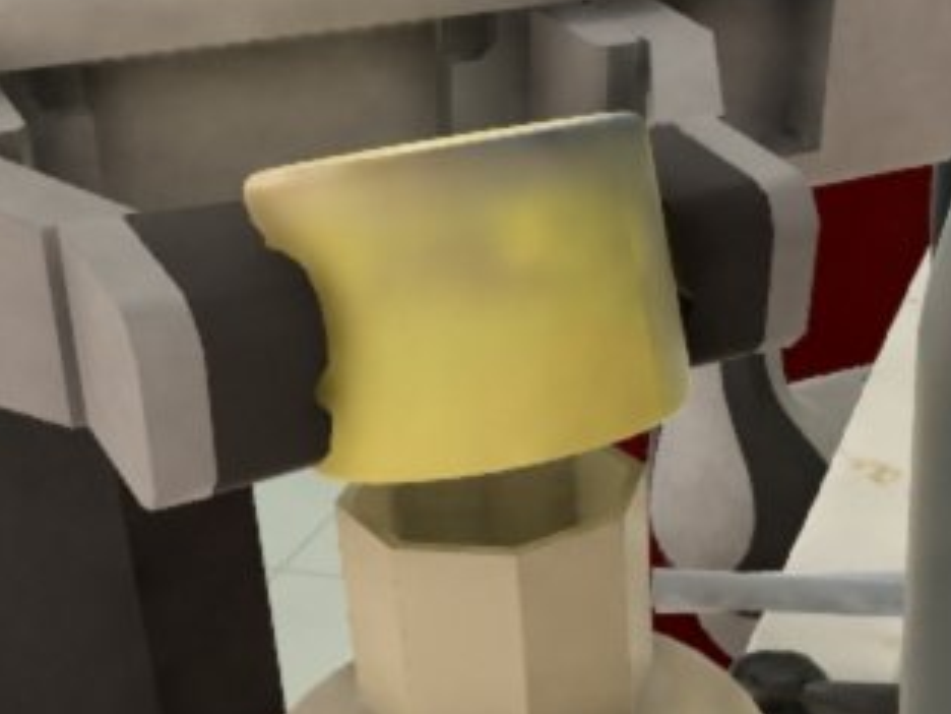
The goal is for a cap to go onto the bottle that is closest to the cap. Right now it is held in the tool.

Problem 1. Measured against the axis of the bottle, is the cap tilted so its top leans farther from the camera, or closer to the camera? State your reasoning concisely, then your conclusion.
If it were straight, the cap would be seen about 65° from end-on
It's seen about 79° from end-on
Its top leans 79 - 65 = 14° farther from the camera, so its leading end points closer to the camera
So: farther
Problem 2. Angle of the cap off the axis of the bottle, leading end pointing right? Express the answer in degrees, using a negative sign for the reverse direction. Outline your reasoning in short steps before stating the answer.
Leading end at (502, 432)
20 mm back along its center line: (457, 201)
If it were straight, that would be at (485, 208)
The difference has a component of 28.2 px left
At about 12.26 px/mm, that's 28.2 / 12.26 = 2.3 mm
Its top leans asin(2.3 / 20) = 7° that way, so its leading end points right
So: 7
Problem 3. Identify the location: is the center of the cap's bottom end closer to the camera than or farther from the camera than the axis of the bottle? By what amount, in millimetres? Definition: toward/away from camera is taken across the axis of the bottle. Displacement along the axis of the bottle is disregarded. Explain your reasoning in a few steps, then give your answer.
Leading end at (502, 432), bottle at (494, 483)
Gap along the axis ≈ 7.5 mm
Pushed straight on, it lands at (507, 510)
Its miss has a component of 27.6 px closer to the camera
Scale that way ≈ 4.99 px/mm
Offset = 27.6 / 4.99 = 5.5 mm
So: closer, 5.5 mm
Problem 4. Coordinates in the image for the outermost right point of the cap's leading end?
(694, 397)
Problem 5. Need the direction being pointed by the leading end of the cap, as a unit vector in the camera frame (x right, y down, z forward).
[0.15, 0.96, 0.25]
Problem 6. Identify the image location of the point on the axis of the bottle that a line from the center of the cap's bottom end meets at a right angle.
(488, 407)
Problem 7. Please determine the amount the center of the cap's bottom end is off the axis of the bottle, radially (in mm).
5.6 mm
